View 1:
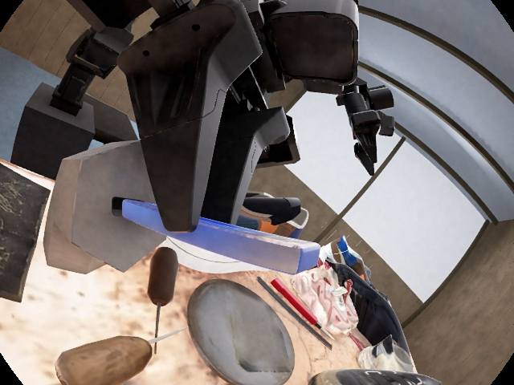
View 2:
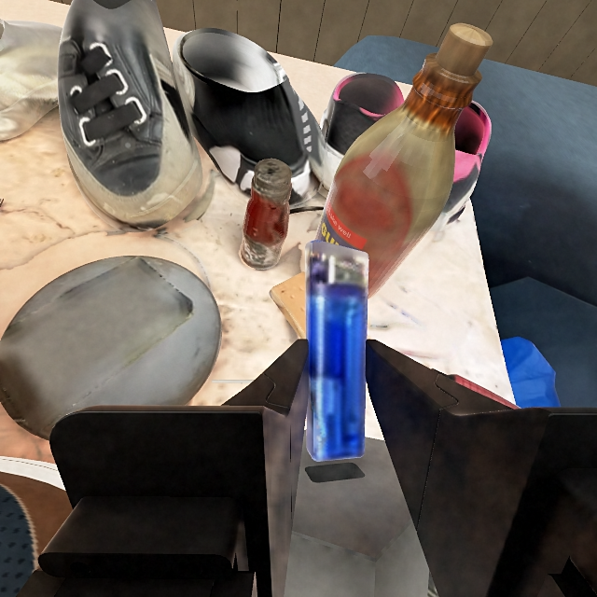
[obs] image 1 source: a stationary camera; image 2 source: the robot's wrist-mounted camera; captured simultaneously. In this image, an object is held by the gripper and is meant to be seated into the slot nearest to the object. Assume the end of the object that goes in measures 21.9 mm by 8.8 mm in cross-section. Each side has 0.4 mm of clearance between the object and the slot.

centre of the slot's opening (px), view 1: (129, 208)
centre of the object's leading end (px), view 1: (137, 209)
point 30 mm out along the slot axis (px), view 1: (167, 220)
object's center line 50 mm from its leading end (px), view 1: (223, 237)
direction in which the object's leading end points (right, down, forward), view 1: [-0.92, -0.14, 0.37]
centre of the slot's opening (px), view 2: (334, 472)
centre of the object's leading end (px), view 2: (335, 454)
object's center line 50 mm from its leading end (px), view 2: (336, 327)
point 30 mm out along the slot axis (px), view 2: (337, 398)
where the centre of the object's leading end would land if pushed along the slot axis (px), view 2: (334, 472)
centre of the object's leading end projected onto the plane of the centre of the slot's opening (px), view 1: (129, 207)

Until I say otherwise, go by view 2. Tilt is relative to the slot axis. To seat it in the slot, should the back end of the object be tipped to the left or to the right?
right

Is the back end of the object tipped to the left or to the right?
left

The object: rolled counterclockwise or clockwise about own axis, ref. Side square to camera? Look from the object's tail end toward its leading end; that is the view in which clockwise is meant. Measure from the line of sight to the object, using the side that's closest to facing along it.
counterclockwise

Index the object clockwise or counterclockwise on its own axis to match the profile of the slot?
counterclockwise

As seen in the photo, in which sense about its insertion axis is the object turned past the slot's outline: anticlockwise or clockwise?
clockwise

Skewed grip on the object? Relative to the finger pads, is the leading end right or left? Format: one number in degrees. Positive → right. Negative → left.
0

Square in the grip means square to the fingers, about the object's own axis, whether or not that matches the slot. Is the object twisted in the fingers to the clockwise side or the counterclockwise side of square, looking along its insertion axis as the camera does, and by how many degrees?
the counterclockwise side, 9 degrees
